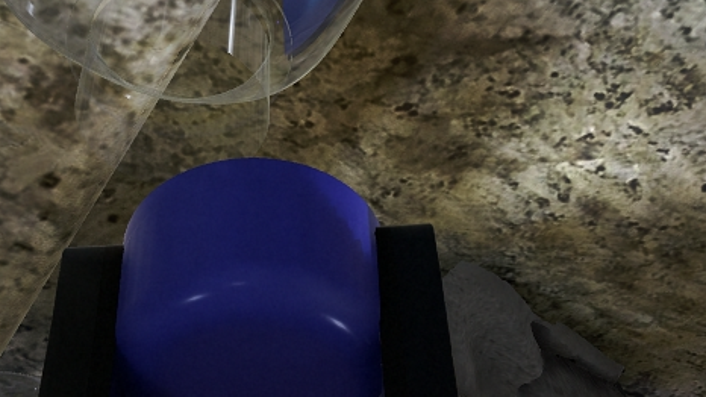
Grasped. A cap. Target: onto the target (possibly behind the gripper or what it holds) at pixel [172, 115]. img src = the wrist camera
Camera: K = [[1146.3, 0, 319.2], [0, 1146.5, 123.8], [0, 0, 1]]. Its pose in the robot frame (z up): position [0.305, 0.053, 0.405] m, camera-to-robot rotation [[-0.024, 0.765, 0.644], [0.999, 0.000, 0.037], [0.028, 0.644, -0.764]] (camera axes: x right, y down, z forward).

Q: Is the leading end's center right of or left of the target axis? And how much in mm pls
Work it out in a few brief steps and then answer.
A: Leading end at [254, 253], target at [172, 115]
Gap along the axis ≈ 20.8 mm
Pushed straight on, it lands at [257, 140]
Its miss has a component of 85.6 px right
Scale that way ≈ 7.57 px/mm
Offset = 85.6 / 7.57 = 11.3 mm
=> Right, 11.3 mm

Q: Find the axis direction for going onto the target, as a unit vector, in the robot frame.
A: [0.00, 0.00, -1.00]

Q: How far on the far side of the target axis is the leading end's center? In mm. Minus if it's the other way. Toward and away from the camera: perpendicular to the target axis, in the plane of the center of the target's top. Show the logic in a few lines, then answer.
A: Leading end at [254, 253], target at [172, 115]
Gap along the axis ≈ 20.8 mm
Pushed straight on, it lands at [257, 140]
Its miss has a component of 19.4 px farther from the camera
Scale that way ≈ 5.74 px/mm
Offset = 19.4 / 5.74 = 3.4 mm
=> 3.4

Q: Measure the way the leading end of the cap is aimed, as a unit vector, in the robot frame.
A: [0.01, 0.00, -1.00]

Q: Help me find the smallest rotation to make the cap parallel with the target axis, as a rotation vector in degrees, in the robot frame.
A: [0, 1, 0]

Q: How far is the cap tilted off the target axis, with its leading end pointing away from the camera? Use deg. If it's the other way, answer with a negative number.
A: 1

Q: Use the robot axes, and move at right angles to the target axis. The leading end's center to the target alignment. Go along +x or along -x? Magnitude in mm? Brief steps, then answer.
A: Move right ≈ -11.3 mm, along [0.08, 1.00, 0.00]
Move farther from the camera ≈ -3.4 mm, along [1.00, -0.08, 0.00]
x: -11.3 × 0.08 + -3.4 × 1.0 = -4.3 mm
=> -x, 4.3 mm

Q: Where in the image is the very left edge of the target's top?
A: [73, 109]

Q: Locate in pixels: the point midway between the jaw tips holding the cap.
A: [256, 285]

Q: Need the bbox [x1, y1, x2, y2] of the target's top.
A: [74, 36, 269, 186]

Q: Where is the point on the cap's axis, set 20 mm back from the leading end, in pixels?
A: [252, 388]

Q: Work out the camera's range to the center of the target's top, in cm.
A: 15.2 cm

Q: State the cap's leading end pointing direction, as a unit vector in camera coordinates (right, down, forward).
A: [-0.03, -0.63, 0.77]

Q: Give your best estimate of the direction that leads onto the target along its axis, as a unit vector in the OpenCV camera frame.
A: [-0.03, -0.64, 0.76]

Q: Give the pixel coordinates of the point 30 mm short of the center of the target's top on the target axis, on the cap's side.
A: [153, 287]
